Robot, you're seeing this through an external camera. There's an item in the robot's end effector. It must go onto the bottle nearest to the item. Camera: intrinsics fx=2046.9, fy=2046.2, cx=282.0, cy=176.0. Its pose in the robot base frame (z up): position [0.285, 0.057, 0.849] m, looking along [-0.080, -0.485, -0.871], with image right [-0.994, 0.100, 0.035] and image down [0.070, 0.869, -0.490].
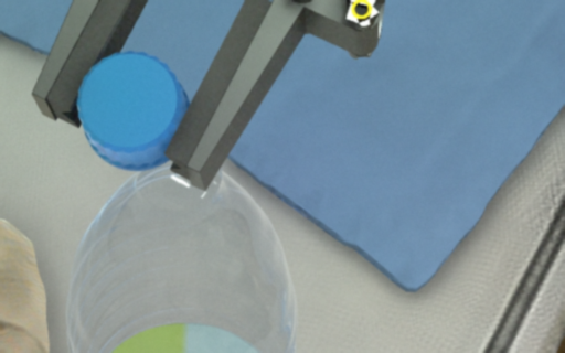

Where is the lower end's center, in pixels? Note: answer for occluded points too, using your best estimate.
[137, 118]
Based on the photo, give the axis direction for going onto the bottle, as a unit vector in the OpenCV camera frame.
[-0.04, 0.49, 0.87]
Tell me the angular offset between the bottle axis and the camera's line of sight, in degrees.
29°
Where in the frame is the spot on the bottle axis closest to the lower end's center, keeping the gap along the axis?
[178, 158]
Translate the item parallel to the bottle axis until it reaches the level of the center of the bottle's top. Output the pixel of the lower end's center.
[138, 132]
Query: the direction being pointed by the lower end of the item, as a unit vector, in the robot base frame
[-0.12, -0.27, -0.96]
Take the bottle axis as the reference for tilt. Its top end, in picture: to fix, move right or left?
right
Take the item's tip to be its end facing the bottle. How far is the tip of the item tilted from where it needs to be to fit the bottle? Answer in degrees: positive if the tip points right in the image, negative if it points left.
+6°
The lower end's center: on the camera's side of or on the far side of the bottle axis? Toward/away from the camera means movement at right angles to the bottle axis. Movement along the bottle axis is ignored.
Far side
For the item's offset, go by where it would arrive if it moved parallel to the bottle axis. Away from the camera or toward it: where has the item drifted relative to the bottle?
Away from it
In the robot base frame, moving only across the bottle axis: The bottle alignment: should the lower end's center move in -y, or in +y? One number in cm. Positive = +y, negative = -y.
+1.47
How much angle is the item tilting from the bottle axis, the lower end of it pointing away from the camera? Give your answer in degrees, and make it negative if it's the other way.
+16
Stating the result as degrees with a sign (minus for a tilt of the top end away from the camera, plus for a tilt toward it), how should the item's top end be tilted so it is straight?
-16°
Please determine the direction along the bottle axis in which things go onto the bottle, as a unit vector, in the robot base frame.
[0.00, 0.00, -1.00]
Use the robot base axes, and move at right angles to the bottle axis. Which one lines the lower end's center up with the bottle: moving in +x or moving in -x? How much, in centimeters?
-x, 1.12 cm
